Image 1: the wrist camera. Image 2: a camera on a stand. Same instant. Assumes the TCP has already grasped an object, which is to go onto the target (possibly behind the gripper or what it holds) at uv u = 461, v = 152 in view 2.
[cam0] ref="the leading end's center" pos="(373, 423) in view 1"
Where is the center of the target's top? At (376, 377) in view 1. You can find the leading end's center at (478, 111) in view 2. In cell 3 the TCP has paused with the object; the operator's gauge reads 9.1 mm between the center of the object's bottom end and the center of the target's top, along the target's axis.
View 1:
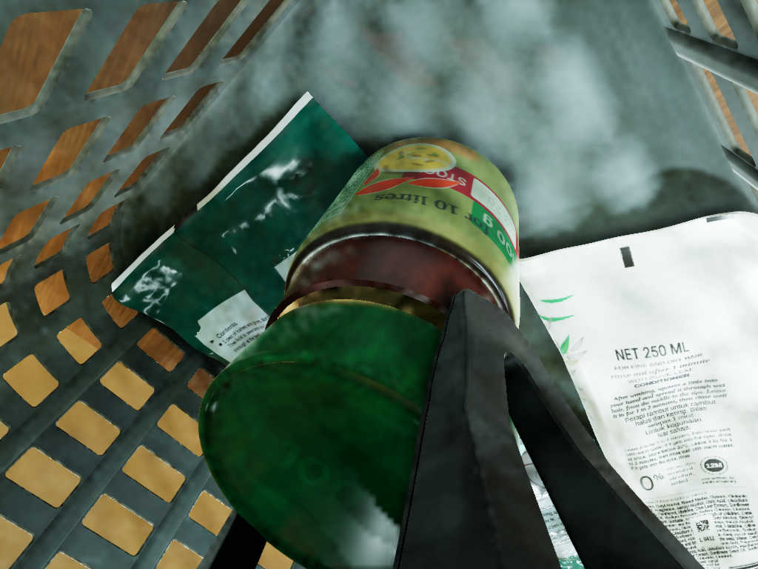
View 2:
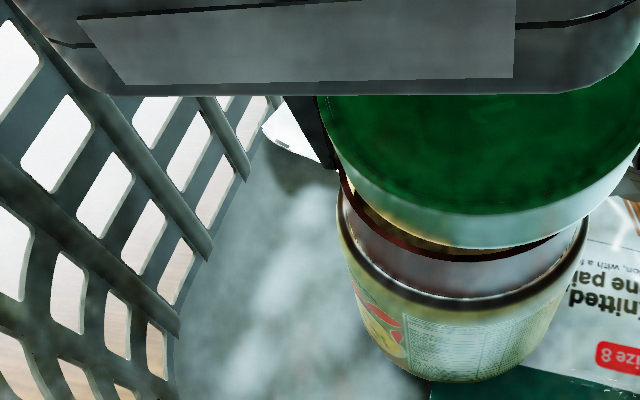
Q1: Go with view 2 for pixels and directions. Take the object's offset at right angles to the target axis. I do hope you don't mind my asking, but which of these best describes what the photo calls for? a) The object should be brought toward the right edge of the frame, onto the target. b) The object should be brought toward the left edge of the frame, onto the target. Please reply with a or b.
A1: b
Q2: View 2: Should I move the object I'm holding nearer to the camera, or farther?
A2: I should move it nearer.
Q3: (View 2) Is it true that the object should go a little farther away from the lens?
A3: No
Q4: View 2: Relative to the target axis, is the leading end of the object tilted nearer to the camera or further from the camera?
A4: Further
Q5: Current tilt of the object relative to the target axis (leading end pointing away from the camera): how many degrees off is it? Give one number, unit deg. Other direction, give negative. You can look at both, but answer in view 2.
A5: 10
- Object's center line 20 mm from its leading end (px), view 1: (338, 492)
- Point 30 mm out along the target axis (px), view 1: (338, 493)
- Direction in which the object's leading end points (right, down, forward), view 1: [0.34, -0.45, 0.83]
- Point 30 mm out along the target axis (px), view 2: (467, 56)
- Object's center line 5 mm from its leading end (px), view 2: (478, 99)
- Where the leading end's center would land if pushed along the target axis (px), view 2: (475, 137)
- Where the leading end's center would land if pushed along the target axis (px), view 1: (382, 393)
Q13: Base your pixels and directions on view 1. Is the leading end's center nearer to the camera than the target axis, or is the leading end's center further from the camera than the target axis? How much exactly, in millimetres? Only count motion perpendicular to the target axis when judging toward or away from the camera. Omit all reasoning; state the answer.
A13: Further, 5.0 mm
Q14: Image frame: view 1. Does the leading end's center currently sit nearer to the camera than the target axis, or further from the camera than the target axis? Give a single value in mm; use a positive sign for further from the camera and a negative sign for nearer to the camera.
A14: 5.0
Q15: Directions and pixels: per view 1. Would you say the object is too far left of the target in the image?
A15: No
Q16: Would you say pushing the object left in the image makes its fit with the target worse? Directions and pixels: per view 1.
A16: No
